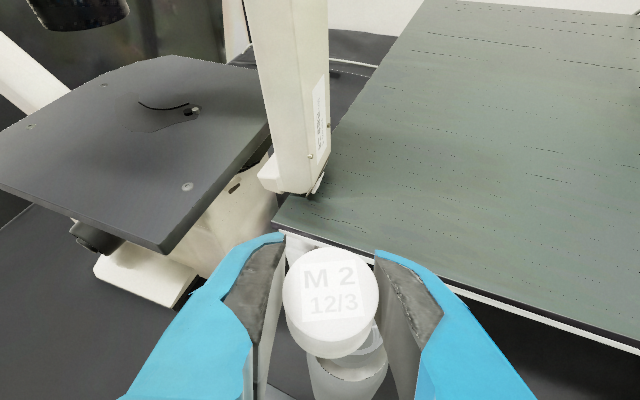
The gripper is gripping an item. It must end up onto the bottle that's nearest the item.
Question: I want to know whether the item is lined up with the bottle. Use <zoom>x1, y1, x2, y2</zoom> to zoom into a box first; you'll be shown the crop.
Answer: <zoom>220, 170, 440, 390</zoom>
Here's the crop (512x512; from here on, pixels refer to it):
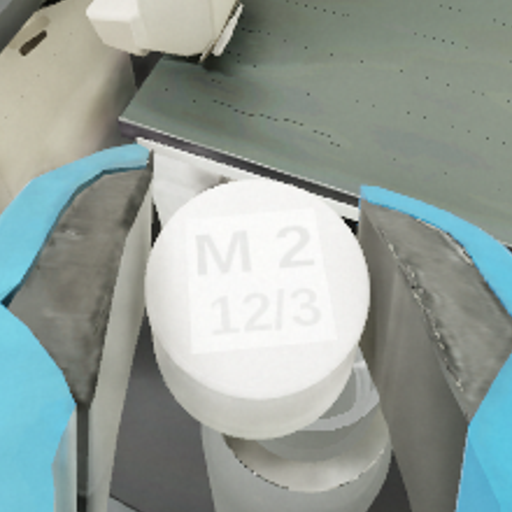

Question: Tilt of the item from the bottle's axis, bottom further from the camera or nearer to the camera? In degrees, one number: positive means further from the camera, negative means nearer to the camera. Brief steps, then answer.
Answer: If it were straight, the item would be seen about 22° from end-on
It's seen about 18° from end-on
Its top leans 22 - 18 = 4° nearer to the camera, so its bottom points further from the camera
Answer: 4

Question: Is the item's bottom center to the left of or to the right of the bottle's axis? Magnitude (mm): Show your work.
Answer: Bottom at (254, 327), bottle at (310, 340)
Gap along the axis ≈ 4.3 mm
Pushed straight on, it lands at (254, 335)
Its miss has a component of 55.5 px to the left
Scale that way ≈ 4.8 px/mm
Offset = 55.5 / 4.8 = 11.6 mm
Answer: Left, 11.6 mm

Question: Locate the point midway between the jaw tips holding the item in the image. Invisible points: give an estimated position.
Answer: (256, 216)

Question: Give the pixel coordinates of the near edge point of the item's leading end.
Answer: (242, 438)

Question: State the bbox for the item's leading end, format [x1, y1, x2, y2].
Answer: [154, 233, 356, 439]

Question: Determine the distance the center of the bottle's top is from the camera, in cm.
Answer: 15.7 cm

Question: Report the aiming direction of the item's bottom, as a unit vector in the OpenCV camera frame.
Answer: [0.01, 0.62, 0.78]

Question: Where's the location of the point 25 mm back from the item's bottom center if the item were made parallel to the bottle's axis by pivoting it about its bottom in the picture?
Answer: (255, 272)

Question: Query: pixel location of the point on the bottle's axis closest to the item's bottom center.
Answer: (311, 332)
